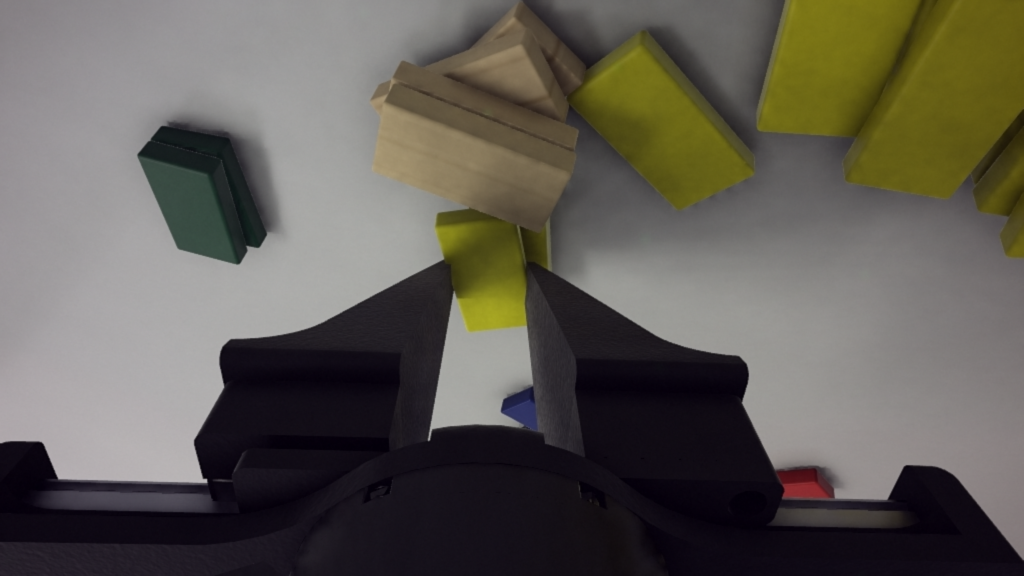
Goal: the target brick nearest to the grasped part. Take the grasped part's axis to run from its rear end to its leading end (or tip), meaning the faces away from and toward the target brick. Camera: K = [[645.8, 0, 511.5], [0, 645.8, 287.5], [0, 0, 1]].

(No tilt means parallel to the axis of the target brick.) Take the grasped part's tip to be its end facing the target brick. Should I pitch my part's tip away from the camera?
No.

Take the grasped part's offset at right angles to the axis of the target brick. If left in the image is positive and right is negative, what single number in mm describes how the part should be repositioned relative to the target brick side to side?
-5 mm

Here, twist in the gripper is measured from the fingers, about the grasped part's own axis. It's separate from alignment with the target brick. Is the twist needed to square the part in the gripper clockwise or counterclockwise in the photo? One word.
clockwise

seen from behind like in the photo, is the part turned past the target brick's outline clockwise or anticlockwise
anticlockwise

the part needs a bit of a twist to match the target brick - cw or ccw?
cw

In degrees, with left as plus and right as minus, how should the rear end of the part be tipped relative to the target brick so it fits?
+10°

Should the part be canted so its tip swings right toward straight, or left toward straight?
Right
